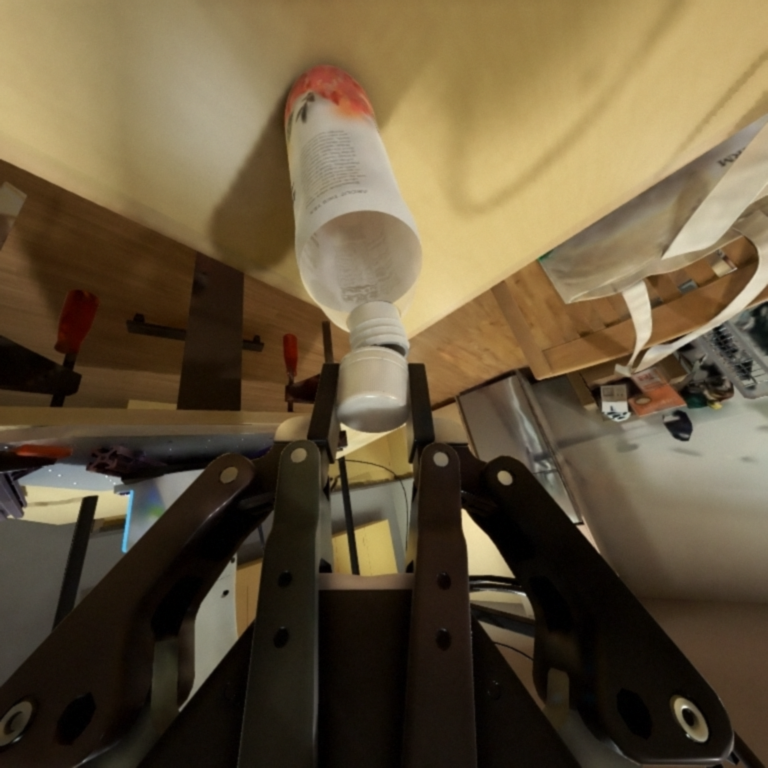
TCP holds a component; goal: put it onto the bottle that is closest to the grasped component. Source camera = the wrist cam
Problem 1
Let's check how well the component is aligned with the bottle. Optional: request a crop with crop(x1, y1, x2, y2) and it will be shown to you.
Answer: crop(290, 320, 440, 470)
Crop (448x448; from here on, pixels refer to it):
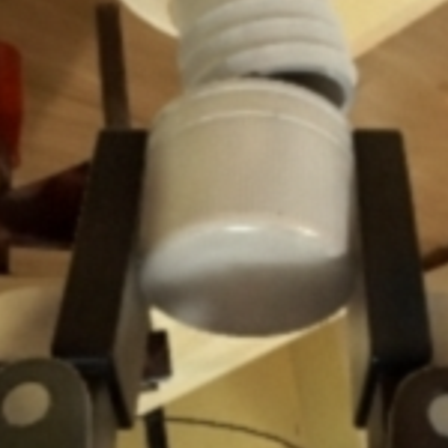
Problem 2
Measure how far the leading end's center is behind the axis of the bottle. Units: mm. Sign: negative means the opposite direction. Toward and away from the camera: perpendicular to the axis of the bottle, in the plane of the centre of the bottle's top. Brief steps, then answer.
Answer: Leading end at (252, 156), bottle at (275, 111)
Gap along the axis ≈ 5.4 mm
Pushed straight on, it lands at (246, 125)
Its miss has a component of 7.5 px away from the viewer
Scale that way ≈ 3.13 px/mm
Offset = 7.5 / 3.13 = 2.4 mm
Answer: 2.4
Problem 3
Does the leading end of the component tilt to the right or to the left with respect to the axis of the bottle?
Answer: right
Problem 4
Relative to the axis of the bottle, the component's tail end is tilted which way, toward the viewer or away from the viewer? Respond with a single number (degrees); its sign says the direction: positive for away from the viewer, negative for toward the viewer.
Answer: -17
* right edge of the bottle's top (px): (356, 94)
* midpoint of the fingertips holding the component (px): (251, 172)
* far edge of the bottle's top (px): (281, 147)
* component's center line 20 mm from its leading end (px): (248, 266)
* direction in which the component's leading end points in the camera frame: [0.00, -0.77, 0.64]
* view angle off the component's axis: 48°
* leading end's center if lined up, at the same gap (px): (282, 142)
